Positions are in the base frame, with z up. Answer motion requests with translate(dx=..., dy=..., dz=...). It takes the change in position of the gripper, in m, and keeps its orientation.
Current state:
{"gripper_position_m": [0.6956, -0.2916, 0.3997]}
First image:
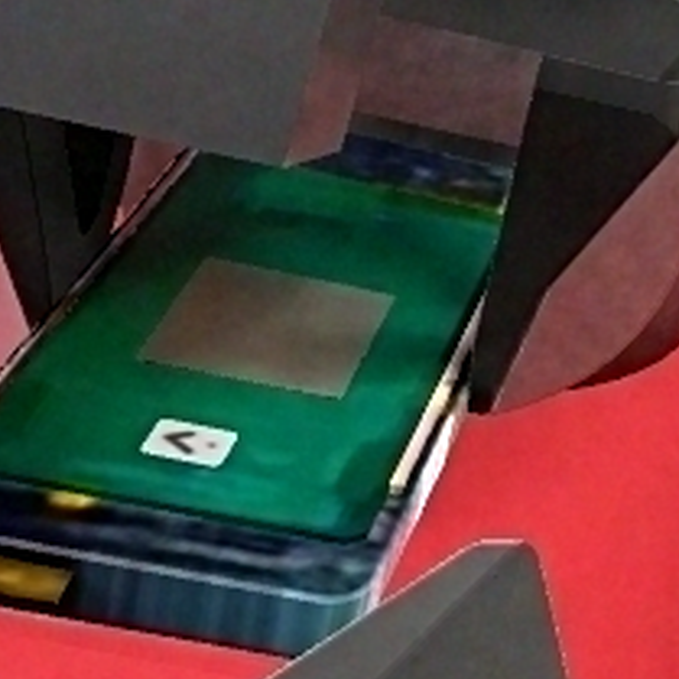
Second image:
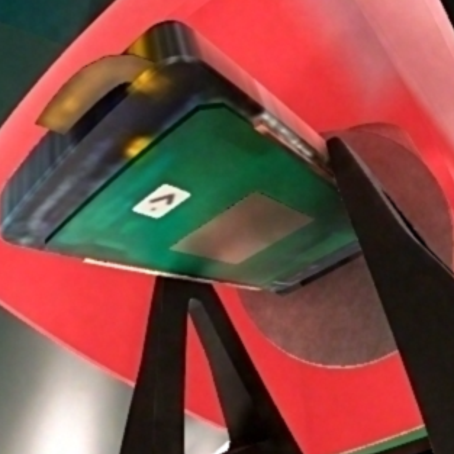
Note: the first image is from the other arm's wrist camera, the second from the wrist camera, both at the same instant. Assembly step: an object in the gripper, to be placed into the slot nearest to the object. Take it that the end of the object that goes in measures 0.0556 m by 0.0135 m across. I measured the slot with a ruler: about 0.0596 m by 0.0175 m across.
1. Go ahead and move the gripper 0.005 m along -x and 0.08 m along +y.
translate(dx=-0.0050, dy=0.0800, dz=0.0000)
